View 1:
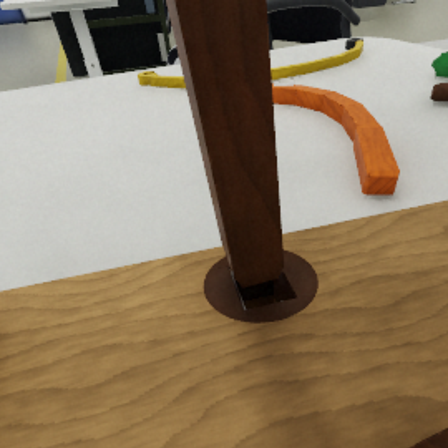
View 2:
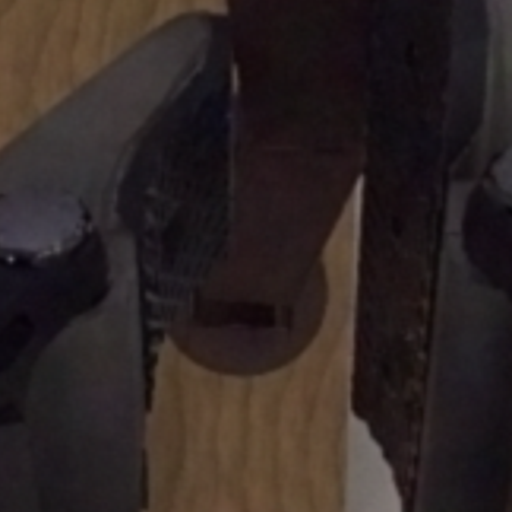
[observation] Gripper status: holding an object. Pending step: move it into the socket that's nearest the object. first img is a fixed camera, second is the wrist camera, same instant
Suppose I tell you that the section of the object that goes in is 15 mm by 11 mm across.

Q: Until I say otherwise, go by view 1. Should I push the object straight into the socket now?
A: No. Tilt the object's upper end 4 degrees right, pivoting on its leading end. Move the object 1.5 mm right. Then guide it straight in.
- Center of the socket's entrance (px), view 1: (260, 280)
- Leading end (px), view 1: (253, 267)
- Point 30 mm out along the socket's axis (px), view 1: (254, 149)
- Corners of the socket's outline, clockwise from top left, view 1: (229, 266), (273, 257), (294, 296), (244, 308)
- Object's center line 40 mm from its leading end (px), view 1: (219, 49)
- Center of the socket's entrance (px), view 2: (241, 289)
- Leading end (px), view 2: (247, 275)
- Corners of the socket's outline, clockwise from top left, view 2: (194, 248), (292, 256), (288, 330), (189, 322)
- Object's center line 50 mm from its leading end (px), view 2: (288, 156)
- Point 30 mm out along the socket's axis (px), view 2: (257, 243)
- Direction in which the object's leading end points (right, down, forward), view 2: [-0.10, 0.35, 0.93]
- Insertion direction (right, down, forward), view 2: [-0.07, 0.28, 0.96]
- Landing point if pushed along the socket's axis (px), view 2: (245, 280)
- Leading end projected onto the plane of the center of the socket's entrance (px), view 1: (254, 280)
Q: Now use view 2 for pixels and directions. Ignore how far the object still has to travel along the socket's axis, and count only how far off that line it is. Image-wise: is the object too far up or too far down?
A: Too far up
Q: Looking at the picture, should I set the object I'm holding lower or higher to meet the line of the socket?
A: lower
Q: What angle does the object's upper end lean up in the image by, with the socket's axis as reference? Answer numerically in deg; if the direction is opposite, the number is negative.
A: 4
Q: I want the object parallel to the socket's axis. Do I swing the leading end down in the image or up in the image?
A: Up
